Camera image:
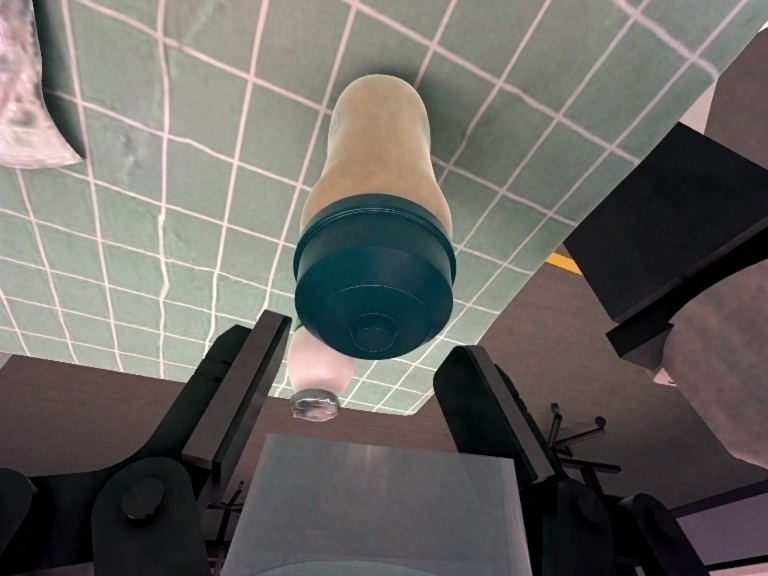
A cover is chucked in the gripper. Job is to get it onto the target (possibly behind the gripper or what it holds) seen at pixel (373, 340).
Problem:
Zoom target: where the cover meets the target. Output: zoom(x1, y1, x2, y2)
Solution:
zoom(170, 226, 520, 576)
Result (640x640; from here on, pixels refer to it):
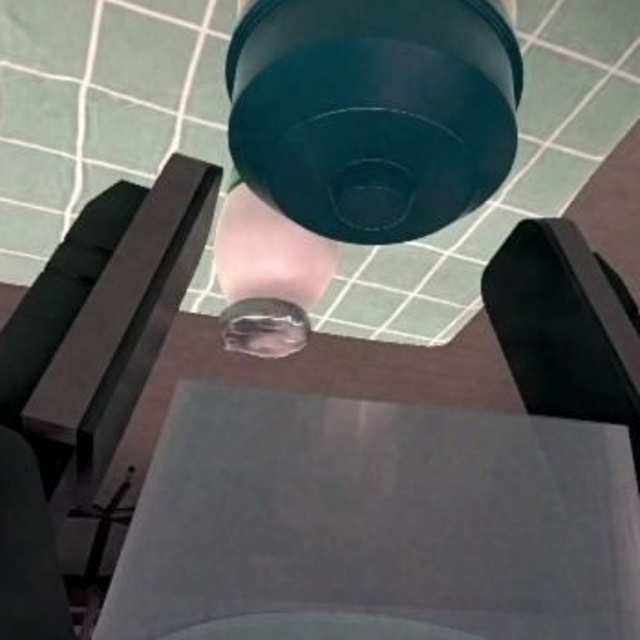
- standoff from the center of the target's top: 24.7 mm
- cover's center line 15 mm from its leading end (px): [386, 565]
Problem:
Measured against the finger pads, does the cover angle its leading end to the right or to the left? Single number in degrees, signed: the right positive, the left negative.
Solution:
2
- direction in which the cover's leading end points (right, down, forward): [0.09, -0.90, 0.42]
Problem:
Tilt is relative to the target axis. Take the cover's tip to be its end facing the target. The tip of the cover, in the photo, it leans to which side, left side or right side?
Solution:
right
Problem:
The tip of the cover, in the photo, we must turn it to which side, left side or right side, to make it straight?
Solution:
left
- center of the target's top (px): [372, 209]
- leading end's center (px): [399, 402]
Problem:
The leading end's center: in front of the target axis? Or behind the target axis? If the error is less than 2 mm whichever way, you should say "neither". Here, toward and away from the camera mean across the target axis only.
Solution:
behind
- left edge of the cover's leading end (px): [186, 380]
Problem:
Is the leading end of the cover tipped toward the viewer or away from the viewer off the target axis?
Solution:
toward
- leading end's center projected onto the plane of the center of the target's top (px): [396, 221]
